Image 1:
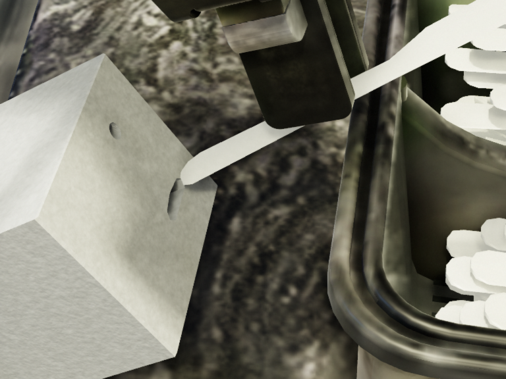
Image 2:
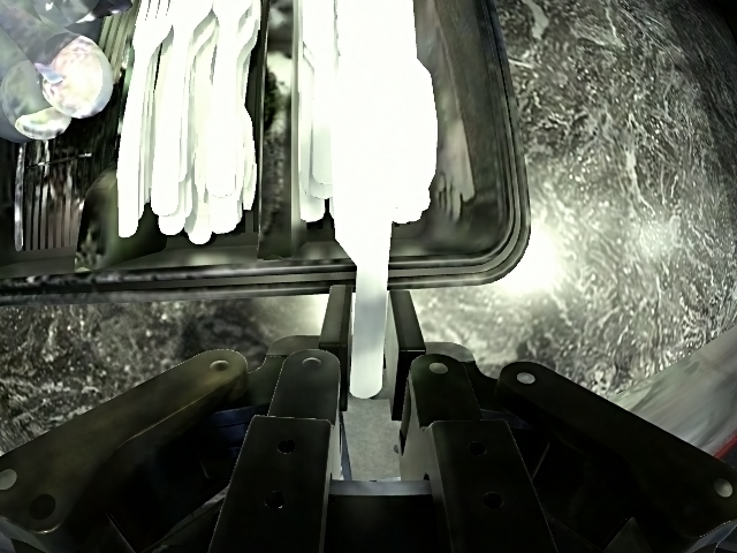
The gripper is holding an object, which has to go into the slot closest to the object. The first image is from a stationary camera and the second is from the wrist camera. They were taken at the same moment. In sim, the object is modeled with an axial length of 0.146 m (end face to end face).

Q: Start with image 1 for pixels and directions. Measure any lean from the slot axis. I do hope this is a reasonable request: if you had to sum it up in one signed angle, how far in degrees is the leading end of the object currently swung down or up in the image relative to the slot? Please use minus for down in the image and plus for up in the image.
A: -5°
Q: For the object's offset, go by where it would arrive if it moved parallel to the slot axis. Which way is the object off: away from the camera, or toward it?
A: away
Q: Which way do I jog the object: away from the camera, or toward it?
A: toward
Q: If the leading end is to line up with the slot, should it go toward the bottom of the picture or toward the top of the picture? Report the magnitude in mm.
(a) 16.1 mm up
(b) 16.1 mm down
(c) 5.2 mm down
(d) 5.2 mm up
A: c
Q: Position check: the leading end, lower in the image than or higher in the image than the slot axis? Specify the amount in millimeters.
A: Higher, 5.2 mm
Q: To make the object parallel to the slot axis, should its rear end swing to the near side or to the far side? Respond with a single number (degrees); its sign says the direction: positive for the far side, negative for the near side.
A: 1
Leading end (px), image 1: (182, 175)
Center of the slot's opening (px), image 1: (175, 198)
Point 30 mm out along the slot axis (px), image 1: (267, 162)
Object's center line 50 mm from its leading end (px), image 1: (329, 98)
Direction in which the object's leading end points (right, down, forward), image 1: [-0.78, 0.39, 0.49]
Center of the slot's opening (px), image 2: (386, 394)
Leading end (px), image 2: (365, 396)
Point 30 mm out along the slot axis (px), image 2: (391, 344)
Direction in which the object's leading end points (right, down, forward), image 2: [-0.01, 0.77, 0.63]
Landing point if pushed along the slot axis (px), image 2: (365, 397)
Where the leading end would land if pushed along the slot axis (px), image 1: (181, 175)
